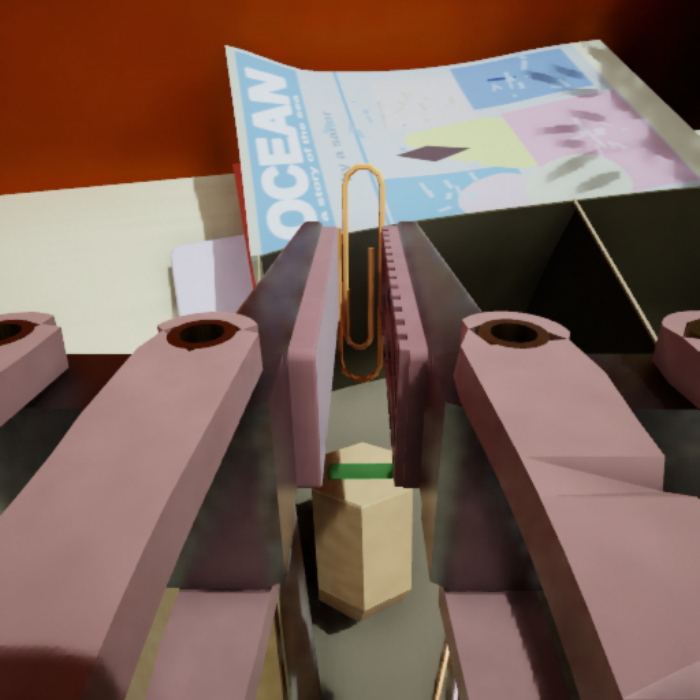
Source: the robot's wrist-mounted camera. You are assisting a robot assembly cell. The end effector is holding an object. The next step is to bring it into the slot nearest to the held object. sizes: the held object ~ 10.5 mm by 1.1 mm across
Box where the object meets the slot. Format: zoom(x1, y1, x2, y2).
zoom(210, 170, 570, 530)
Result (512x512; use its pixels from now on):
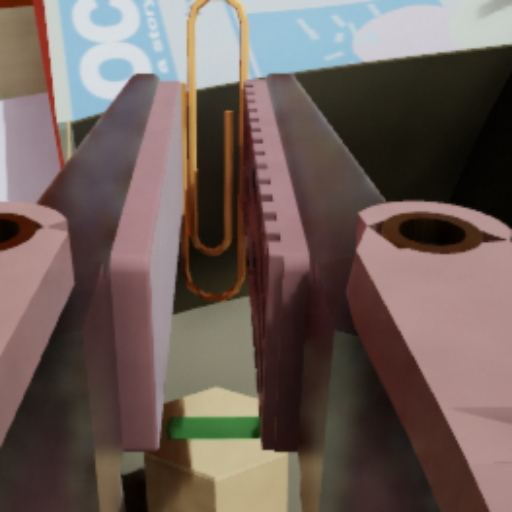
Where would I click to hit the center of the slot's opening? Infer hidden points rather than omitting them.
(215, 427)
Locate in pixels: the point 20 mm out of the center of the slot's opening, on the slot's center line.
(212, 321)
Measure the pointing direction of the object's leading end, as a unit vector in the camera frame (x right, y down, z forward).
[0.01, 0.94, 0.34]
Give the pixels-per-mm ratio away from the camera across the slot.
3.4
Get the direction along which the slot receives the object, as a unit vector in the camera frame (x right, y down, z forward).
[0.03, 0.93, 0.36]
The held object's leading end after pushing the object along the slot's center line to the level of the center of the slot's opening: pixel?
(216, 416)
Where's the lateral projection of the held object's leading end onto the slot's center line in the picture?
(212, 309)
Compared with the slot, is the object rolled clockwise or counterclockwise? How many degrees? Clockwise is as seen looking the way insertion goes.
11 degrees clockwise
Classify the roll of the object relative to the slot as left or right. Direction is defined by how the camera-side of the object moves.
left
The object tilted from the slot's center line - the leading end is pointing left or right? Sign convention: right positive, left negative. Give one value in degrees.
-1
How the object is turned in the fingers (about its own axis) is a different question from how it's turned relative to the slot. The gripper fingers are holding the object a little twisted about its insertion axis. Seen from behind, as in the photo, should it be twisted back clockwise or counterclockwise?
Counterclockwise
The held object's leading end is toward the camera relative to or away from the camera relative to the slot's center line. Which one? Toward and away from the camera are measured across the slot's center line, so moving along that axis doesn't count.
away
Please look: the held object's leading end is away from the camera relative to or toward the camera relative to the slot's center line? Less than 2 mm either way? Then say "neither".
away
